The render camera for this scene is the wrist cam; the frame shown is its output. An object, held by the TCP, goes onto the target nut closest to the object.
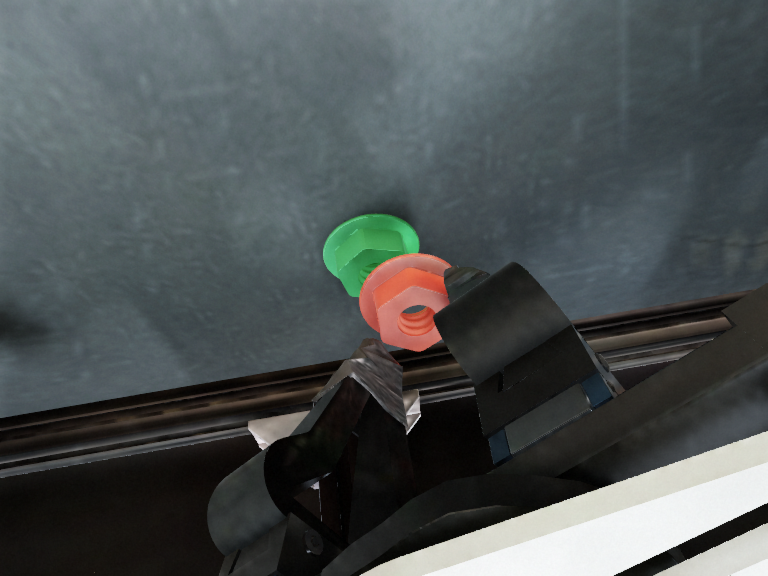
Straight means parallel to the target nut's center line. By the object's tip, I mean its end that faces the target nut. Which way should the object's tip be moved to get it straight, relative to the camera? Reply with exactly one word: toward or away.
toward

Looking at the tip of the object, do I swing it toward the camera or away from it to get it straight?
Toward

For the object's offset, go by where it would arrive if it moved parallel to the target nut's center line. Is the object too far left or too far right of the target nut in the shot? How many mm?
Right, 10.0 mm

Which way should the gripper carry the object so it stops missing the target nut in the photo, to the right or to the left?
It should carry it to the left.

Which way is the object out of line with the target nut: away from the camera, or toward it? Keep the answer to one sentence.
It is out of line away from the camera.

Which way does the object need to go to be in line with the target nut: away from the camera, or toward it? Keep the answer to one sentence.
It needs to go toward the camera.

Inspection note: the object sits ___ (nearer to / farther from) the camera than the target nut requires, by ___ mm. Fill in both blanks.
Farther from, 1.7 mm
